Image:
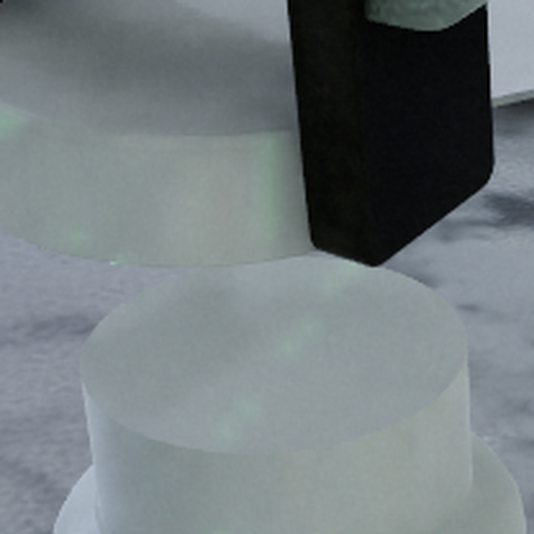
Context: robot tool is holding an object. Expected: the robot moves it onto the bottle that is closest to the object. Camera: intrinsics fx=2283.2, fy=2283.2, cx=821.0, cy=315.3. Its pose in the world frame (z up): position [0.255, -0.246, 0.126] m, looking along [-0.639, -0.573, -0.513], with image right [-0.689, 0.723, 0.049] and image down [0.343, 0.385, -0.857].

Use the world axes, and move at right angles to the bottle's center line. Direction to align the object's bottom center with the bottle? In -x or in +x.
-x
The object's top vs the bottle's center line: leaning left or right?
Right
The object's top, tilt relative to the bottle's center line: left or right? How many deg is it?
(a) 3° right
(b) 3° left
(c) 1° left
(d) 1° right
a
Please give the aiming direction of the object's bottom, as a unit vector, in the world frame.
[0.07, 0.00, -1.00]
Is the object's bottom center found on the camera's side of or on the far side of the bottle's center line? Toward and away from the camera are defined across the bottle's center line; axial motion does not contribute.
Far side
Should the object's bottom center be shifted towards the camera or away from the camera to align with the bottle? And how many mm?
Towards, 4.0 mm
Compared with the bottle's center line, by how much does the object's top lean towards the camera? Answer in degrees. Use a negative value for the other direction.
-2
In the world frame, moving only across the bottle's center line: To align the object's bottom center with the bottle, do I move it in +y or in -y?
+y
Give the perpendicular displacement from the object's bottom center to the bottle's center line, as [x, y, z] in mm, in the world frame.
[-3.4, 6.7, 0.0]
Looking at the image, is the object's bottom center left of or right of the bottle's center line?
Left
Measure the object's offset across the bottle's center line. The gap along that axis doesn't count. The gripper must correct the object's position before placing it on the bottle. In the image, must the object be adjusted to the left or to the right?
To the right
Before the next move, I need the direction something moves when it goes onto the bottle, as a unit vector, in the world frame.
[0.00, 0.00, -1.00]
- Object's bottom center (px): (196, 166)
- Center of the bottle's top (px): (276, 346)
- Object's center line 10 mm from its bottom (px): (193, 77)
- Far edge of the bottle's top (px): (266, 254)
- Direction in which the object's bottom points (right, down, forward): [-0.09, 0.88, 0.46]
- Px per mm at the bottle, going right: 9.6
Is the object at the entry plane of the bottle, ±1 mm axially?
No
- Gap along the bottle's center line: 20.3 mm
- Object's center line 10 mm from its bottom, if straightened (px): (187, 79)
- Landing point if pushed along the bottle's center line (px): (213, 333)
